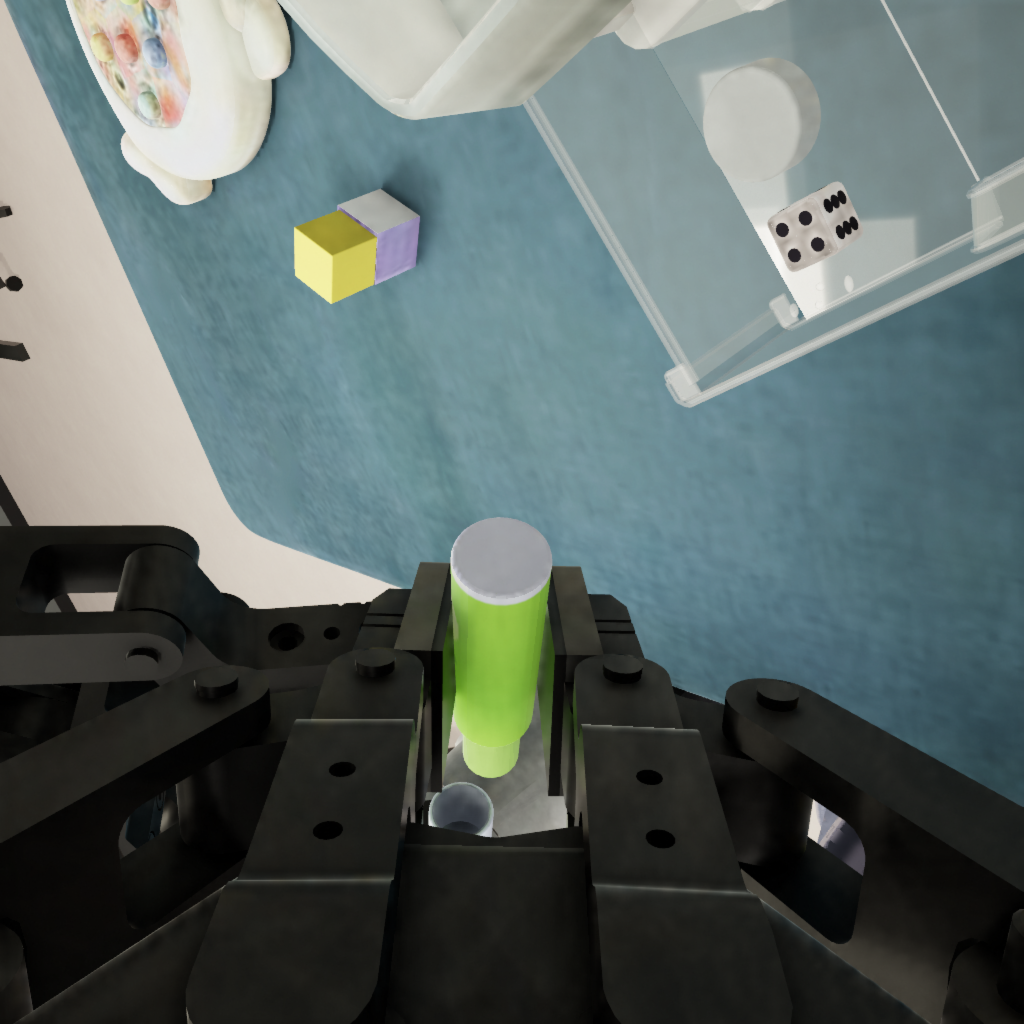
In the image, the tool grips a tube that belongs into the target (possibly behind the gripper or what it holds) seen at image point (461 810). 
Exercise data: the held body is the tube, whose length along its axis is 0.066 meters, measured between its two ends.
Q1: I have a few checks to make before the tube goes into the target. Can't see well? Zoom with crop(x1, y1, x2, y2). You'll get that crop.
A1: crop(320, 630, 680, 990)
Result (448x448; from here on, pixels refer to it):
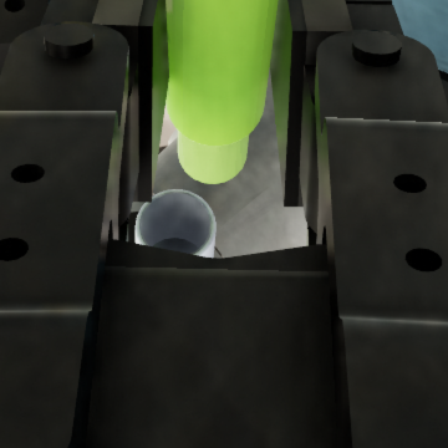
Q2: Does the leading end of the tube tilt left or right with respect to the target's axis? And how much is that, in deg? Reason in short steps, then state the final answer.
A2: Leading end at (212, 150)
30 mm back along its center line: (217, 59)
If it were straight, that would be at (221, 38)
The difference has a component of 2.5 px left
At about 7.08 px/mm, that's 2.5 / 7.08 = 0.4 mm
Its rear end leans asin(0.4 / 30) = 1° that way, so its leading end points right
=> 1° right
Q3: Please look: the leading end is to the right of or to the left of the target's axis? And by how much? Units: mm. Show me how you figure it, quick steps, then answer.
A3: Leading end at (212, 150), target at (175, 224)
Gap along the axis ≈ 31.6 mm
Pushed straight in, it lands at (205, 244)
Its miss has a component of 30.6 px right
Scale that way ≈ 5.53 px/mm
Offset = 30.6 / 5.53 = 5.5 mm
=> 5.5 mm right
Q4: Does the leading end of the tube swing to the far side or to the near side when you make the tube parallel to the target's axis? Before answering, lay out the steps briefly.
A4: Leading end at (212, 150)
30 mm back along its center line: (217, 59)
If it were straight, that would be at (221, 38)
The difference has a component of 20.4 px to the near side
At about 5.81 px/mm, that's 20.4 / 5.81 = 3.5 mm
Its rear end leans asin(3.5 / 30) = 7° that way, so its leading end points to the far side
=> Near side
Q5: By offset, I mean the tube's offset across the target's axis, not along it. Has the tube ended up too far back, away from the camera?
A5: No
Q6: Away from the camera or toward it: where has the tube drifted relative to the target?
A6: Toward it
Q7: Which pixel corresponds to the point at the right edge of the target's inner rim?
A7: (210, 226)
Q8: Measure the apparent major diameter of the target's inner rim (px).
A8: 69
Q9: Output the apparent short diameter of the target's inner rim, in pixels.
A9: 64
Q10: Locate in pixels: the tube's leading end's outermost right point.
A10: (247, 152)
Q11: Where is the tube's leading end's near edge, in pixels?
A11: (211, 184)
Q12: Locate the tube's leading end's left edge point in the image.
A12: (177, 149)
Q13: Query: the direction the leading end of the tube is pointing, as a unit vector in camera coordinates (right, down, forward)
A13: [-0.04, 0.63, 0.78]
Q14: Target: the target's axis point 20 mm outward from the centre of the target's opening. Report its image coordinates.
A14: (178, 166)
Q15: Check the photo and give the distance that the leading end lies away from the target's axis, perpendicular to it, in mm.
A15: 6.6
